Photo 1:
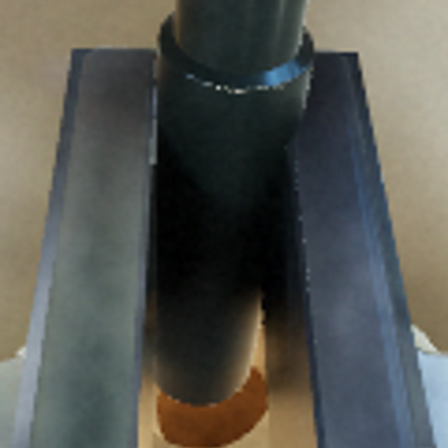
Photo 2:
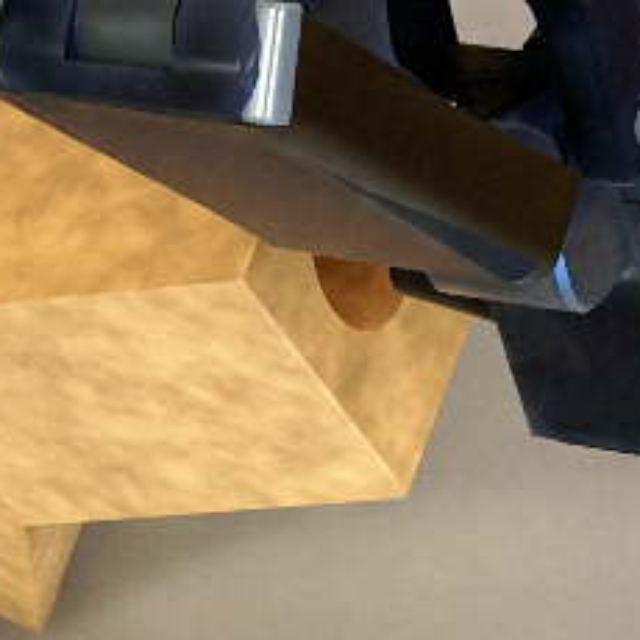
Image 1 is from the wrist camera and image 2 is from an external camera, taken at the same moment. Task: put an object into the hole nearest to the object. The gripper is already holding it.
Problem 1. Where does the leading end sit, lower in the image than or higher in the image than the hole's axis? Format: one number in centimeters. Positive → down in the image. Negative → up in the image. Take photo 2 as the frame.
0.0
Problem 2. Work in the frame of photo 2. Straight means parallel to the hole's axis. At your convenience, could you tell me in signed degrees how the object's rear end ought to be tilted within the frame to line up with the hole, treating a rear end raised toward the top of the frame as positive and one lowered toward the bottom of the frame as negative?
+19.7°
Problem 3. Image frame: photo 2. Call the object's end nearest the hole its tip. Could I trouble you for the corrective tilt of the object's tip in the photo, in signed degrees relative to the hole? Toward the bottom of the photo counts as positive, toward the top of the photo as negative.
+19.7°
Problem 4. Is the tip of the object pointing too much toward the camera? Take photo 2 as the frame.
Yes
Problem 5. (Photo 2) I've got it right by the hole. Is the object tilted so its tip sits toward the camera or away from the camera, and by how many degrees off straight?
Tip toward the camera, 6.3°
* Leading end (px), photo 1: (199, 356)
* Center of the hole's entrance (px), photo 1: (202, 367)
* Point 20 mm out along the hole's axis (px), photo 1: (192, 328)
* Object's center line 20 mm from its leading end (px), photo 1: (212, 243)
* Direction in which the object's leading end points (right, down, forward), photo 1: [-0.09, 0.78, 0.63]
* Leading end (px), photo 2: (416, 237)
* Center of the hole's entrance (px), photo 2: (361, 242)
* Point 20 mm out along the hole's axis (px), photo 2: (530, 225)
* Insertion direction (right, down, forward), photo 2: [-0.84, 0.06, 0.54]
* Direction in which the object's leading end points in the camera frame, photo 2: [-0.88, -0.27, 0.40]
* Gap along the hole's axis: 0.7 cm
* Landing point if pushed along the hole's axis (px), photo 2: (361, 242)
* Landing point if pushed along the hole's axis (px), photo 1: (202, 367)
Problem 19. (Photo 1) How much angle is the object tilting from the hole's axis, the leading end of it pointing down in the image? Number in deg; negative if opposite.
19.5
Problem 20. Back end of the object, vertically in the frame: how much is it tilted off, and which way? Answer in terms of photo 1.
19.5°, up
